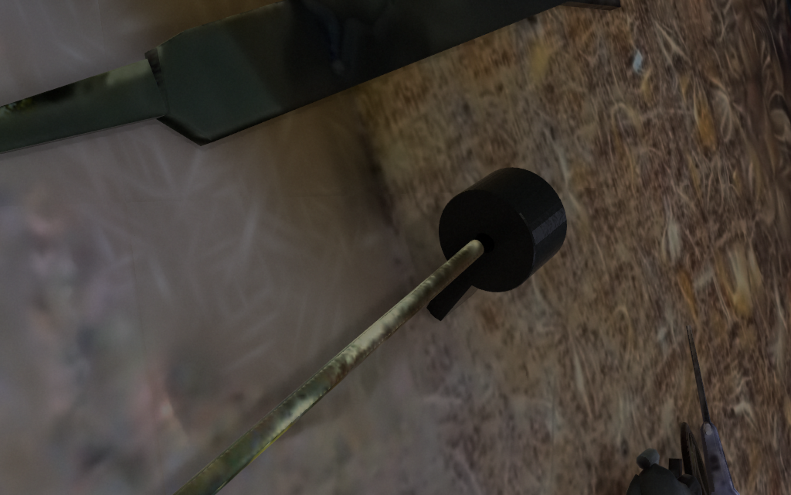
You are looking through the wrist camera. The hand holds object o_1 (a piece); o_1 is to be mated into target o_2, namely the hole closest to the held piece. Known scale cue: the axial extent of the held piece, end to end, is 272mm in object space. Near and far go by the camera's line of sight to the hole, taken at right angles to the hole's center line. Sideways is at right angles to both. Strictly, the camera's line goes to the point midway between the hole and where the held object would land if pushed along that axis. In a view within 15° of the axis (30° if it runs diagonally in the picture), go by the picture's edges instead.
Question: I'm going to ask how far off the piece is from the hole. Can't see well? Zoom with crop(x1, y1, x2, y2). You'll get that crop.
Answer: crop(390, 210, 510, 330)
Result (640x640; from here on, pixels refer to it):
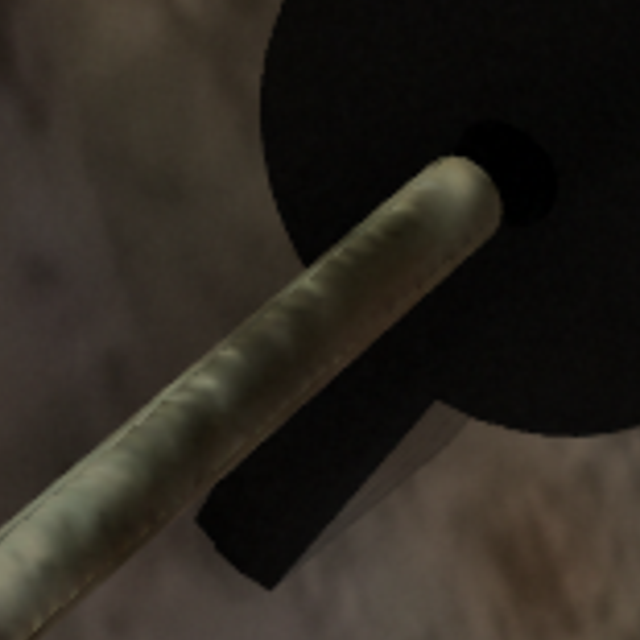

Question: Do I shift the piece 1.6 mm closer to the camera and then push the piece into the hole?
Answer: No. Swing the piece's tail end 4° closer to the camera, pivoting on its leading end. Then make that move, and guide it straight in.

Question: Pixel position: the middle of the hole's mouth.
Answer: [505, 173]

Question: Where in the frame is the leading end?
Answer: [462, 199]

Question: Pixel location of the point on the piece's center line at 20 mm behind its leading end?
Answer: [233, 373]

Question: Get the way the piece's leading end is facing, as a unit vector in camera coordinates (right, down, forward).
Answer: [0.60, -0.40, 0.69]

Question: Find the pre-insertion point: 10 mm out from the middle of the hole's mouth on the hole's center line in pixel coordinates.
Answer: [402, 250]

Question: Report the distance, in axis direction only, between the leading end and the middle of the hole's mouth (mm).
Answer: 1.9

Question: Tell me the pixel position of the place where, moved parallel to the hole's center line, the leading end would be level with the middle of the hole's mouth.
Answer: [481, 185]

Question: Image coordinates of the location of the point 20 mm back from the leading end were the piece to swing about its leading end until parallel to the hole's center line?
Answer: [247, 360]

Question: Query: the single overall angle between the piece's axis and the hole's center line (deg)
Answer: 4
